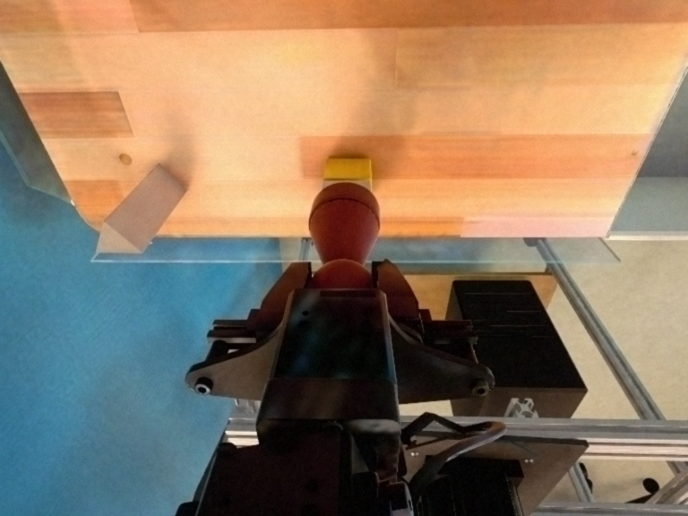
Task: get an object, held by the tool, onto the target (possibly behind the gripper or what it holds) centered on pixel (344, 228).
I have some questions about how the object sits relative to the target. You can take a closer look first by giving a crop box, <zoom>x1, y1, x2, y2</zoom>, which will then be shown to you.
<zoom>270, 150, 440, 320</zoom>
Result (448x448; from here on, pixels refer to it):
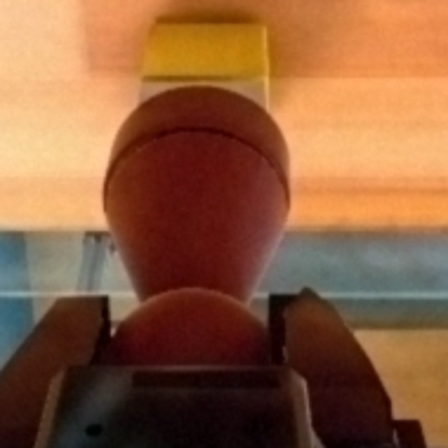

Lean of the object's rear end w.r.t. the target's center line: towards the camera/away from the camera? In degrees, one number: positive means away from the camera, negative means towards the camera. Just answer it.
-2

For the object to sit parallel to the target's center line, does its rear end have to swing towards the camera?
No

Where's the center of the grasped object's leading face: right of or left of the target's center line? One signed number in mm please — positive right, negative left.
0.2

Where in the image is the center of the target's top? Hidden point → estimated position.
(195, 206)

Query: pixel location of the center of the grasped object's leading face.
(196, 210)

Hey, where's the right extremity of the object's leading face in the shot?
(286, 215)

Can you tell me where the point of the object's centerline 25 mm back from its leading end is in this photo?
(194, 279)

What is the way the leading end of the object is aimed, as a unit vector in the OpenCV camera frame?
[0.02, -0.59, 0.81]

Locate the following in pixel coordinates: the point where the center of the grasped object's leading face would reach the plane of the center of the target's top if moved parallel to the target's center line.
(196, 207)

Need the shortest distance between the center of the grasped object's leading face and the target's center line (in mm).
0.3

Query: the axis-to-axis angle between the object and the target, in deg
2
